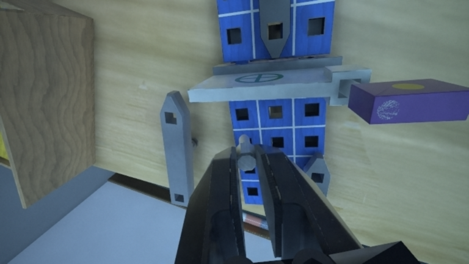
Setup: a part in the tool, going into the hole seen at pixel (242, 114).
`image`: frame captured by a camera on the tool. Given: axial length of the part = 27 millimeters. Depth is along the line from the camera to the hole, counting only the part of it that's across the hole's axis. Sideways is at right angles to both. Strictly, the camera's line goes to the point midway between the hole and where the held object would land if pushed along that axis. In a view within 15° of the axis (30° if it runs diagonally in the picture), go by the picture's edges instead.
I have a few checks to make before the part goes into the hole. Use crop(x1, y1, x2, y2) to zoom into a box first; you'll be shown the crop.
crop(200, 100, 300, 200)
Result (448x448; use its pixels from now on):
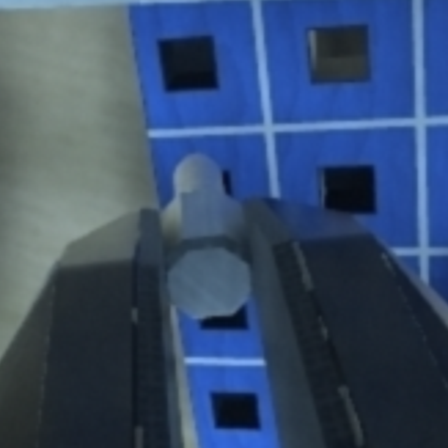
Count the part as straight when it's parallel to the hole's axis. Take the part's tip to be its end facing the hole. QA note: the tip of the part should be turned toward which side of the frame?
Right
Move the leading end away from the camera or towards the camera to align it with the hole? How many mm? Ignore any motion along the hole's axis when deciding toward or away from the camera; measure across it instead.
7 mm towards
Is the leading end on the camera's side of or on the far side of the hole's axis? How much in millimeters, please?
7 mm to the far side
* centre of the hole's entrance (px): [188, 64]
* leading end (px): [196, 165]
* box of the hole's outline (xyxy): [159, 37, 217, 90]
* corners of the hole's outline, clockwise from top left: [159, 41], [211, 37], [217, 87], [166, 90]
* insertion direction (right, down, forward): [0.21, -0.42, 0.88]
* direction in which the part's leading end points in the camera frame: [-0.01, -0.46, 0.89]
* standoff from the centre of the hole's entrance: 15 mm
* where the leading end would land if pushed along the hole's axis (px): [212, 123]
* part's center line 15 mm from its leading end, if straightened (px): [175, 219]
